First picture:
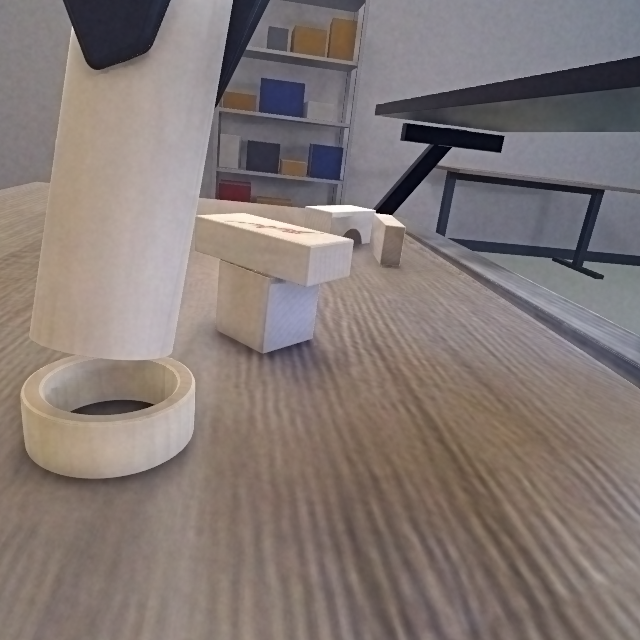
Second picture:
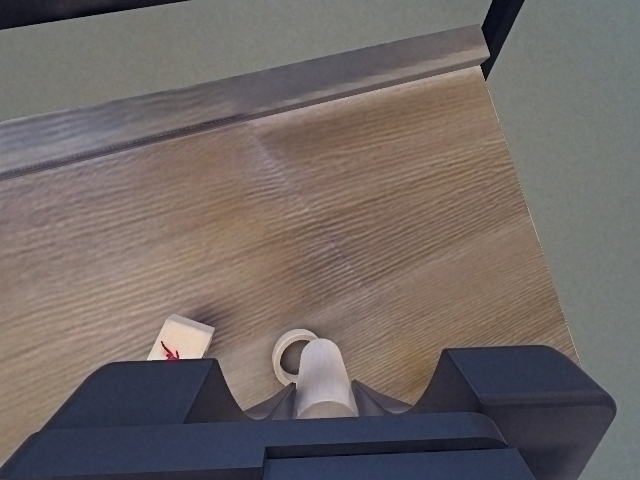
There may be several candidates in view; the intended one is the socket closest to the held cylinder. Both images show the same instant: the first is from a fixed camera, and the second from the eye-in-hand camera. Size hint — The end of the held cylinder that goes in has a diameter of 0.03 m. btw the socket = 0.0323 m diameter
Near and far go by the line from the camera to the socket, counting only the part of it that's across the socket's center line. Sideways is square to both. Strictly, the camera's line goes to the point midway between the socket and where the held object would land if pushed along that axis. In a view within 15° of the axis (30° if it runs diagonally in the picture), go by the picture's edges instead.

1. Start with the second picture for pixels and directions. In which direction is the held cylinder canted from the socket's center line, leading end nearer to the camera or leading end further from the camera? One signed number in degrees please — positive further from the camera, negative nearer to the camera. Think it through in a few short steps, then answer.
Leading end at (321, 359)
50 mm back along its center line: (323, 391)
If it were straight, that would be at (344, 393)
The difference has a component of 12.7 px nearer to the camera
At about 1.72 px/mm, that's 12.7 / 1.72 = 7.4 mm
Its rear end leans asin(7.4 / 50) = 9° that way, so its leading end points further from the camera
So: 9
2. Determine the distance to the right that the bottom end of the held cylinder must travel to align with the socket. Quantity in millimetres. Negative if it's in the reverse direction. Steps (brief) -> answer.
Leading end at (321, 359), socket at (301, 361)
Gap along the axis ≈ 16.5 mm
Pushed straight in, it lands at (315, 351)
Its miss has a component of 17.5 px to the right
Scale that way ≈ 1.32 px/mm
Offset = 17.5 / 1.32 = 13.3 mm
So: -13.3
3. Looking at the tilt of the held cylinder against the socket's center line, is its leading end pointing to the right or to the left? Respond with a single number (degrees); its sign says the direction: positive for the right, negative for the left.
11
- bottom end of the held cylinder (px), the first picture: (104, 342)
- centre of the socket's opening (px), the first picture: (113, 380)
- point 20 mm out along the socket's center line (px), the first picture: (111, 308)
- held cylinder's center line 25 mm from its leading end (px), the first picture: (121, 233)
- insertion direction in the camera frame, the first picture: [-0.11, 0.94, 0.33]
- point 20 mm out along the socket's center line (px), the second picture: (306, 372)
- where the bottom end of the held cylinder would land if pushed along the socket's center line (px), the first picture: (106, 406)
